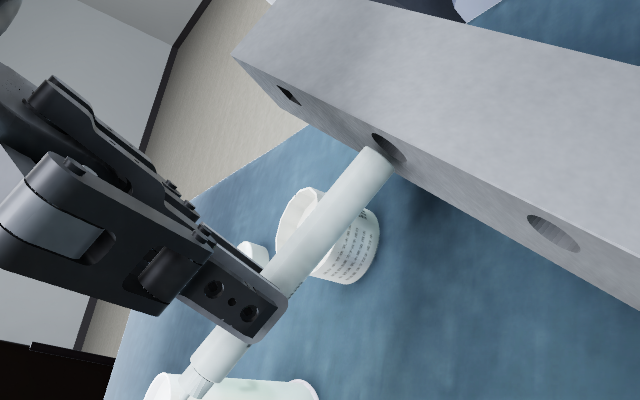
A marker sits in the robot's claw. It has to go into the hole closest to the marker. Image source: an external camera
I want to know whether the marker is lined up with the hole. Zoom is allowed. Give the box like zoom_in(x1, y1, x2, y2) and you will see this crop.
zoom_in(260, 60, 460, 260)
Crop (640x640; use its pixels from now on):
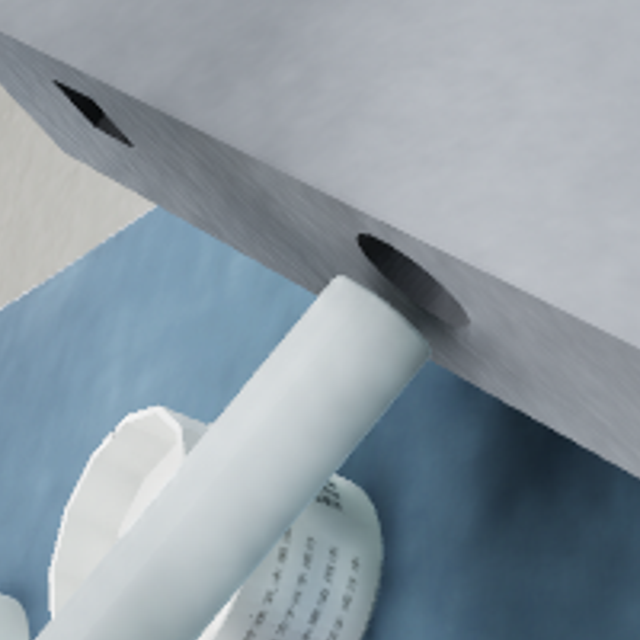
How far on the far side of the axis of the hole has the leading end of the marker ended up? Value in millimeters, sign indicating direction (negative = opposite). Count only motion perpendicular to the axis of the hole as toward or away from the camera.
11
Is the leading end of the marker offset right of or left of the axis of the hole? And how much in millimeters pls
0 mm
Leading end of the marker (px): [385, 313]
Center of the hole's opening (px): [412, 281]
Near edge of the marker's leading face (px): [392, 305]
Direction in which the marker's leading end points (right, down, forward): [0.64, -0.77, 0.04]
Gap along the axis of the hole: 3 mm
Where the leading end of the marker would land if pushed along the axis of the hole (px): [400, 295]
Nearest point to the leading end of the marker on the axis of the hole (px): [397, 300]
